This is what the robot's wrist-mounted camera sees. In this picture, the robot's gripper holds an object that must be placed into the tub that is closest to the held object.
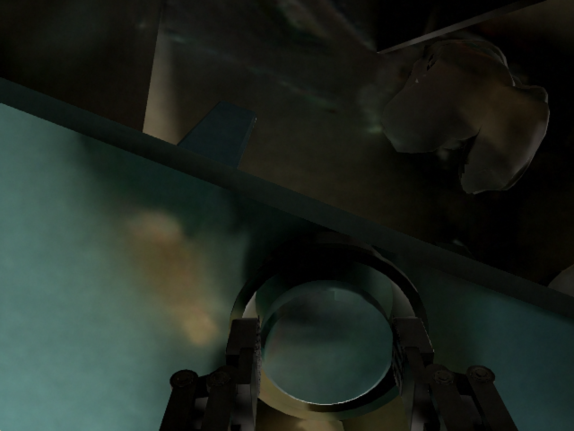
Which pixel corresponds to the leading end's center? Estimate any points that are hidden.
(324,334)
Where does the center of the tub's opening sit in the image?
(328,339)
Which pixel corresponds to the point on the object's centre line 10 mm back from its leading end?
(326,352)
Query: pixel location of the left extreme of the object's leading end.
(261,340)
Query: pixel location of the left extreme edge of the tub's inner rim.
(240,348)
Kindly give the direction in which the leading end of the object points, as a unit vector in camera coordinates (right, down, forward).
[0.01, -0.37, 0.93]
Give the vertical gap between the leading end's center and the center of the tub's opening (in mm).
8
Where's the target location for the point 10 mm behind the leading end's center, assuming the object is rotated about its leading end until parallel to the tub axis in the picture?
(326,351)
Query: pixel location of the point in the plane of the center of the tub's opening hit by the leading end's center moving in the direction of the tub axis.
(323,321)
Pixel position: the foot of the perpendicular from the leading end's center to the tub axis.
(329,353)
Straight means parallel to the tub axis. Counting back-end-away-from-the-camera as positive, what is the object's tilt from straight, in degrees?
2 degrees
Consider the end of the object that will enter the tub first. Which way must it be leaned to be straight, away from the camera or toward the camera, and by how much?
Away from the camera, 2°
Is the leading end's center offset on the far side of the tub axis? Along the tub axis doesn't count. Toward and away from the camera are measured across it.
No
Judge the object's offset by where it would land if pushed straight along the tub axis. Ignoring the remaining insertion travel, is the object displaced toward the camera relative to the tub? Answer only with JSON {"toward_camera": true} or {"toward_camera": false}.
{"toward_camera": true}
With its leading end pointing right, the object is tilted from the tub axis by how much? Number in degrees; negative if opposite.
0
